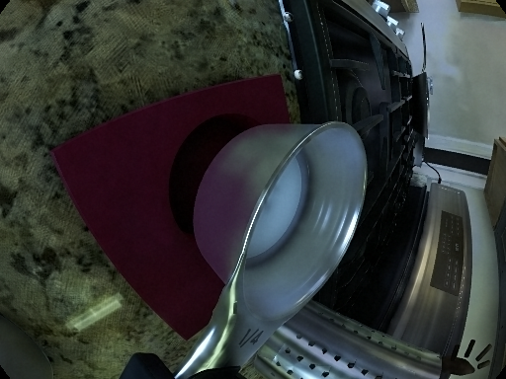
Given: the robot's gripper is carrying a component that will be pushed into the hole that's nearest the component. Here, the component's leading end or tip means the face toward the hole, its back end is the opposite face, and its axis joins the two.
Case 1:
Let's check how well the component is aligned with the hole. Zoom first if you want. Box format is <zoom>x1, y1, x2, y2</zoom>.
<zoom>140, 10, 420, 290</zoom>
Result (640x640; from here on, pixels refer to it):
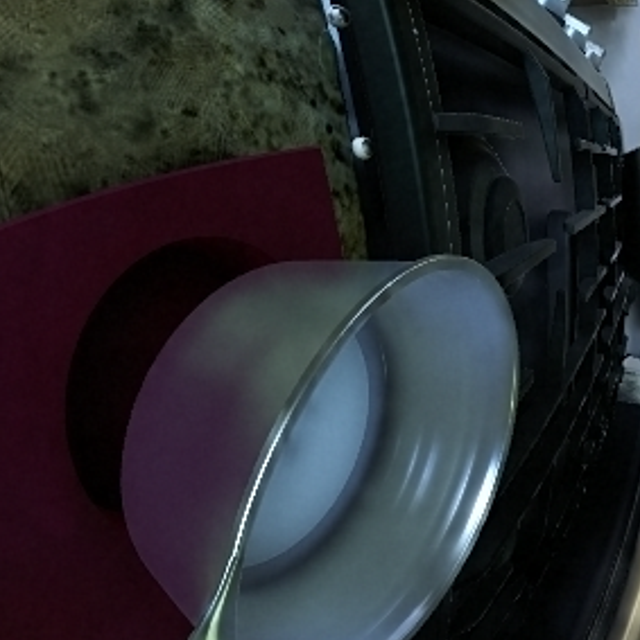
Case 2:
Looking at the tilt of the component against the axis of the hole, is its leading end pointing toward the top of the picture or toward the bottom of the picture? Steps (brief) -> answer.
Leading end at (278, 441)
20 mm back along its center line: (385, 492)
If it were straight, that would be at (389, 478)
The difference has a component of 14.4 px toward the bottom of the picture
At about 7.88 px/mm, that's 14.4 / 7.88 = 1.8 mm
Its back end leans asin(1.8 / 20) = 5° that way, so its leading end points toward the top of the picture
=> up
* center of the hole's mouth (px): (217, 398)
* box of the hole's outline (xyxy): [65, 235, 321, 547]
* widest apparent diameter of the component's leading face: 349 px
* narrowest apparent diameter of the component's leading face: 242 px
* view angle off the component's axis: 49°
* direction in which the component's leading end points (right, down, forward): [-0.65, -0.28, 0.70]
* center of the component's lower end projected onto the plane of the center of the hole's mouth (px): (208, 418)
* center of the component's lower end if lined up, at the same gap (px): (288, 418)
